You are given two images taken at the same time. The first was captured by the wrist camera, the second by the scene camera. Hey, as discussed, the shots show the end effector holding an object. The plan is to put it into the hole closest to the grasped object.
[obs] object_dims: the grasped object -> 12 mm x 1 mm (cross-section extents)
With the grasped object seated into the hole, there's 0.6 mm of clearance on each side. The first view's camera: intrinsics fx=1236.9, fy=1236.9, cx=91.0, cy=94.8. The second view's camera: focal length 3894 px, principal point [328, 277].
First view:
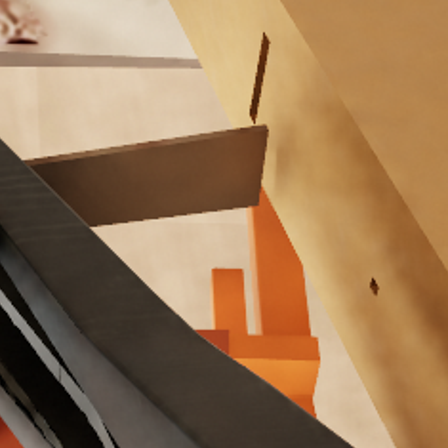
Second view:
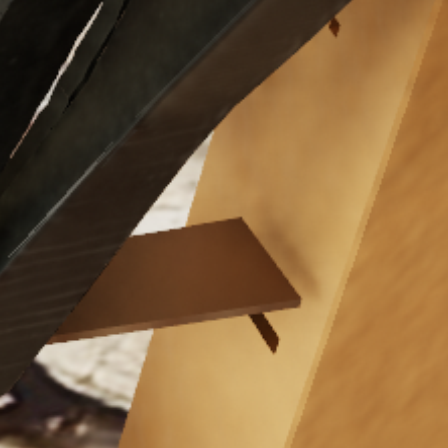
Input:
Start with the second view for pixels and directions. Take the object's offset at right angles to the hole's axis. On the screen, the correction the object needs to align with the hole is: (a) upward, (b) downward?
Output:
(b) downward

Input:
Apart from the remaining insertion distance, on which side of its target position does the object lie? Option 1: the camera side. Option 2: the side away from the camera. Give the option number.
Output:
1

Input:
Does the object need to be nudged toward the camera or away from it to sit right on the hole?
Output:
Away from it

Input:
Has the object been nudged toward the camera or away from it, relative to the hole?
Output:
Toward it

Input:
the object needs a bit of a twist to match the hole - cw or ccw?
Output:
cw

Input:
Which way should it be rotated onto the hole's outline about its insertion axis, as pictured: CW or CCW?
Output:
CW

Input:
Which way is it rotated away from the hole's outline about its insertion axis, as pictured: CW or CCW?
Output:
CCW

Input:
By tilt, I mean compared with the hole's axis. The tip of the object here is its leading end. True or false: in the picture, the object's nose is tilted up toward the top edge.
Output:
True
